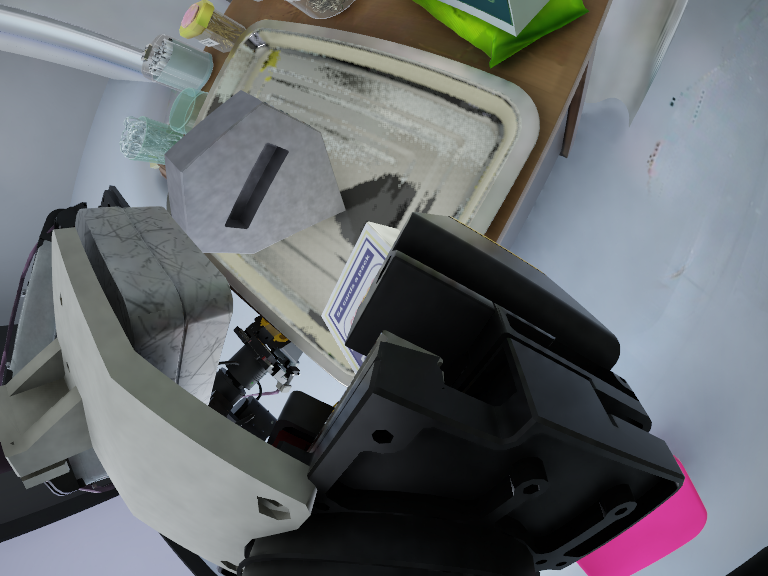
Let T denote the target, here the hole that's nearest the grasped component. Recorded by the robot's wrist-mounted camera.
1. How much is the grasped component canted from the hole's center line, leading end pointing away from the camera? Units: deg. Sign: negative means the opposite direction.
23

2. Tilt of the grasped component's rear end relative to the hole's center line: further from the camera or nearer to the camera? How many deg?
Nearer, 23°

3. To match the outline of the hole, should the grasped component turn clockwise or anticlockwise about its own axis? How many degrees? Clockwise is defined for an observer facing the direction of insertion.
Clockwise, 9°

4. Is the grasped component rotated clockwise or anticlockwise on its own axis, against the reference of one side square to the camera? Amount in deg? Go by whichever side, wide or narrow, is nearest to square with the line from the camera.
Anticlockwise, 35°

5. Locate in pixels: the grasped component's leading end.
(357, 273)

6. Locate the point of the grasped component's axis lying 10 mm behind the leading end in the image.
(366, 285)

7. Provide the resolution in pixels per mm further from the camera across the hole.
1.1

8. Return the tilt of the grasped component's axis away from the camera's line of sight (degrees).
46°

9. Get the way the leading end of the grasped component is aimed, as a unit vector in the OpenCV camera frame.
[-0.49, -0.60, 0.64]

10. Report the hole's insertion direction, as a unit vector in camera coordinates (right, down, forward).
[-0.74, -0.61, 0.29]

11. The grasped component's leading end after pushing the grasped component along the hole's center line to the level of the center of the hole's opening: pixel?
(255, 188)
